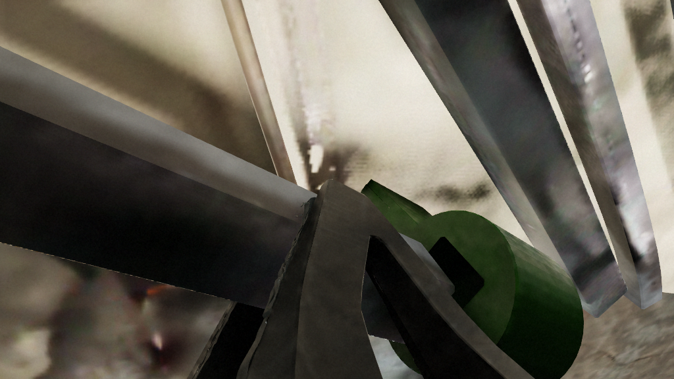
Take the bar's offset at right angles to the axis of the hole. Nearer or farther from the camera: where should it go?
nearer
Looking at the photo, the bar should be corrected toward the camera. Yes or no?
Yes
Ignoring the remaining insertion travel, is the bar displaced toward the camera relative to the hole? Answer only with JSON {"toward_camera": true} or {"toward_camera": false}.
{"toward_camera": false}
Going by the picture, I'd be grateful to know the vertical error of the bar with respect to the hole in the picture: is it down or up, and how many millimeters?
Down, 3.6 mm
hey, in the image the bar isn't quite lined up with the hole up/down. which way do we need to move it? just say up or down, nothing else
up
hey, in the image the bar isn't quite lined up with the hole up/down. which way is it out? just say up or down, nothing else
down
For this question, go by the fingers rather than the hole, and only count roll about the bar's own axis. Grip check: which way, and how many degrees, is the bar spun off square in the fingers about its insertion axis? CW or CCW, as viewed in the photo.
CCW 15°
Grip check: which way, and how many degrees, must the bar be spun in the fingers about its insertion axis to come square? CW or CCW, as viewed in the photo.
CW 15°
